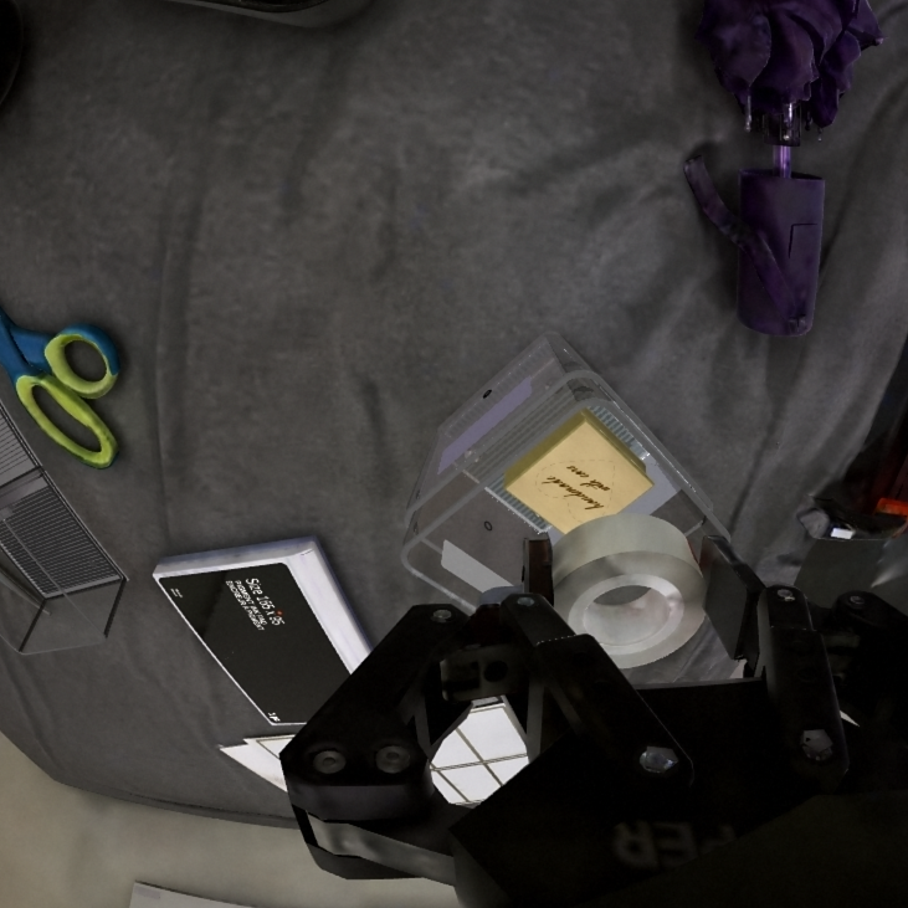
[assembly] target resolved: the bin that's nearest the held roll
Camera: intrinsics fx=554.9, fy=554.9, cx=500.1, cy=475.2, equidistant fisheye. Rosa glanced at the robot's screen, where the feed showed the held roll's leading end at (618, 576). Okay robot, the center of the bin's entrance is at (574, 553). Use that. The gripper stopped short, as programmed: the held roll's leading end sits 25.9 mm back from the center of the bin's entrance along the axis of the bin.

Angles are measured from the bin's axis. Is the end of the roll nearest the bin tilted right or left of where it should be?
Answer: right
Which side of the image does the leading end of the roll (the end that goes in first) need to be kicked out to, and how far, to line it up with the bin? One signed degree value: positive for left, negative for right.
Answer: 4°
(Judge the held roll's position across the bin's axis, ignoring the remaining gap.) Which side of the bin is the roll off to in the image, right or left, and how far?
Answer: Right, 13 mm
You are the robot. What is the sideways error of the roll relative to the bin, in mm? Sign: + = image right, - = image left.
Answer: +13 mm
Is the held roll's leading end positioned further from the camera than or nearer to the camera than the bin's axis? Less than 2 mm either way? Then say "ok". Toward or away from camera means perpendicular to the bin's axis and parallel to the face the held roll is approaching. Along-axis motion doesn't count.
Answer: Nearer
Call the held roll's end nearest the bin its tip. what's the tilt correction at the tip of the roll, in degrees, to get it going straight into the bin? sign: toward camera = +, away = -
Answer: +5°
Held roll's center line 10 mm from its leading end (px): (622, 596)
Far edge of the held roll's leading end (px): (629, 626)
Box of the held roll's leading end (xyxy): [539, 512, 694, 629]
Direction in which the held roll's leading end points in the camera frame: [0.02, -0.53, 0.85]
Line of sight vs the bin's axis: 45 degrees
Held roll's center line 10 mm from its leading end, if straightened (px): (625, 598)
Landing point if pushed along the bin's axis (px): (602, 526)
